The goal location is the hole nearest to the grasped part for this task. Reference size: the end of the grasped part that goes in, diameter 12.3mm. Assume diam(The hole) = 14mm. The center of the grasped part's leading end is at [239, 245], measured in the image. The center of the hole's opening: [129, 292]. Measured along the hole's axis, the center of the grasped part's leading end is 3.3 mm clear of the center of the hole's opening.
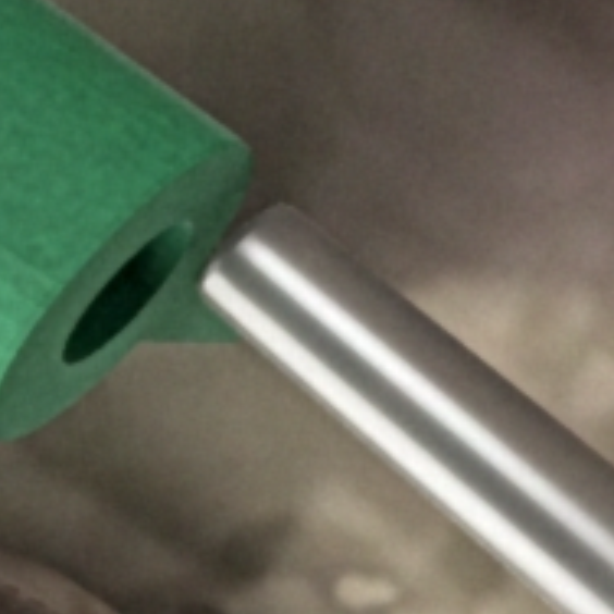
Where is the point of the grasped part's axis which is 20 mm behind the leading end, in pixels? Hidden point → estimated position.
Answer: [427, 403]

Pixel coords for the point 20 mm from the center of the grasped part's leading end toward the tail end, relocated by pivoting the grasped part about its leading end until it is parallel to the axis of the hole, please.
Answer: [441, 387]

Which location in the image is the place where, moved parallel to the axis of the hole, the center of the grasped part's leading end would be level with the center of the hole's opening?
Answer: [205, 221]

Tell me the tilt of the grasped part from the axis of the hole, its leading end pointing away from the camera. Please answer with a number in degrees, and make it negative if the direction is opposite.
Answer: +2

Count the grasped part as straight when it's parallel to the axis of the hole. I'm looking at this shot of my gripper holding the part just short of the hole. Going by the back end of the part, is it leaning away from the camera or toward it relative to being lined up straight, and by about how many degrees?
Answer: Toward the camera, 2°

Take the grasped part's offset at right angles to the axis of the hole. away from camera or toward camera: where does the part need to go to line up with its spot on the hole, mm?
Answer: toward camera, 3.4 mm

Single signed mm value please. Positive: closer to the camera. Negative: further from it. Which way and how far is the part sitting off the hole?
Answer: -3.4
